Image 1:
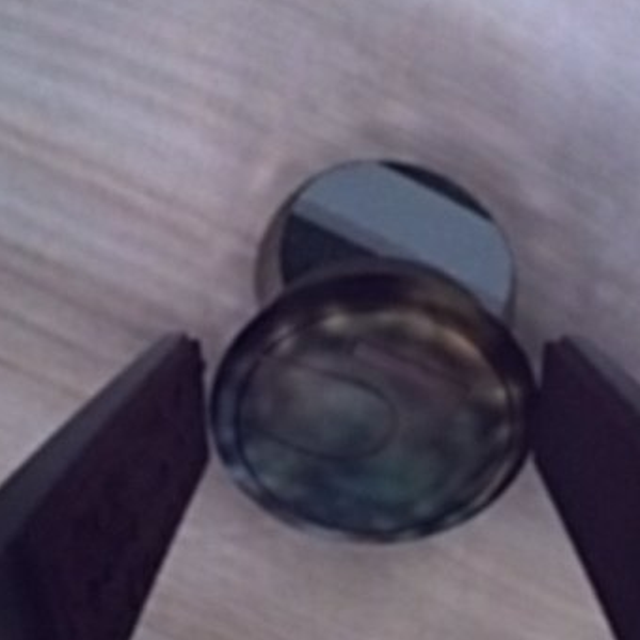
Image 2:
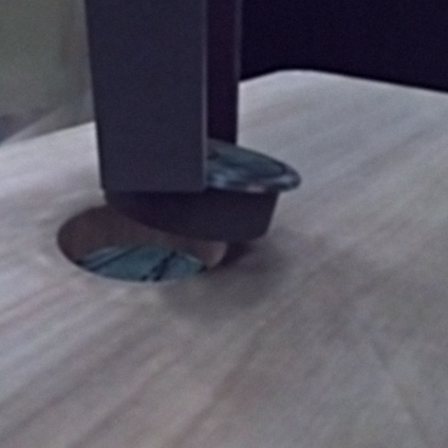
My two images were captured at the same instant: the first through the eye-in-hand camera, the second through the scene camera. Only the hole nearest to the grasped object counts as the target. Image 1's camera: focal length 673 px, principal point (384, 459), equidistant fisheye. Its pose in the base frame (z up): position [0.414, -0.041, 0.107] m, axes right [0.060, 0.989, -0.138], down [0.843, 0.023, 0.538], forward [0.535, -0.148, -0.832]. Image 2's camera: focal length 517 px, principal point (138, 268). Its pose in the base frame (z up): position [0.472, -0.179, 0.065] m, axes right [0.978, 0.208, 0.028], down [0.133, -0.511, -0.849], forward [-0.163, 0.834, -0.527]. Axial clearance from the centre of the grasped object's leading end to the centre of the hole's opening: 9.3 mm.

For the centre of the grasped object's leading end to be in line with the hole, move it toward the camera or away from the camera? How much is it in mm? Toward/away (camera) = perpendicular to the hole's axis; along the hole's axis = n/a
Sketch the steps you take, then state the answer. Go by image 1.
Image 1: leading end at (375, 375), hole at (381, 292)
Image 2: leading end at (185, 209), hole at (141, 235)
Let g be the gap along the axis, d the offset away from image 1's camera, and s the offset to the right in image 1
s ≈ 4.0 mm
In image 1 it looks 12.8 mm out along the axis: 0.35 g + 0.94 d - 0.05 s = 12.8
In image 2 it looks 7.0 mm out along the axis: 0.88 g - 0.26 d + 0.39 s = 7.0
Solving: g = 9.3 mm, d = 10.4 mm
Answer: Toward, 10.4 mm
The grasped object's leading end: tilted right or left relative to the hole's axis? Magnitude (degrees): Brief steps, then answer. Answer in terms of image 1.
Leading end at (375, 375)
10 mm back along its center line: (376, 411)
If it were straight, that would be at (365, 404)
The difference has a component of 12.4 px right
At about 6.65 px/mm, that's 12.4 / 6.65 = 1.9 mm
Its tail end leans asin(1.9 / 10) = 11° that way, so its leading end points left
Answer: Left, 11°
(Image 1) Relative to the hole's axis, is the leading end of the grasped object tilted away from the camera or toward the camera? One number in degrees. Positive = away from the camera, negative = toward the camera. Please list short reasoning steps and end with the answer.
Leading end at (375, 375)
10 mm back along its center line: (376, 411)
If it were straight, that would be at (365, 404)
The difference has a component of 3.0 px away from the camera
At about 5.78 px/mm, that's 3.0 / 5.78 = 0.5 mm
Its tail end leans asin(0.5 / 10) = 3° that way, so its leading end points toward the camera
Answer: -3
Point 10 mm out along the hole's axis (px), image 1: (372, 313)
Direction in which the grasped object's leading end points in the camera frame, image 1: [-0.02, -0.63, 0.77]
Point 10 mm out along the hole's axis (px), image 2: (143, 200)
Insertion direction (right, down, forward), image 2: [-0.03, 0.85, 0.53]
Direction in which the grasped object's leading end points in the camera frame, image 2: [-0.18, 0.89, 0.41]
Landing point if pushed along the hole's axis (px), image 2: (183, 241)
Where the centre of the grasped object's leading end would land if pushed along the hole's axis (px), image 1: (383, 352)
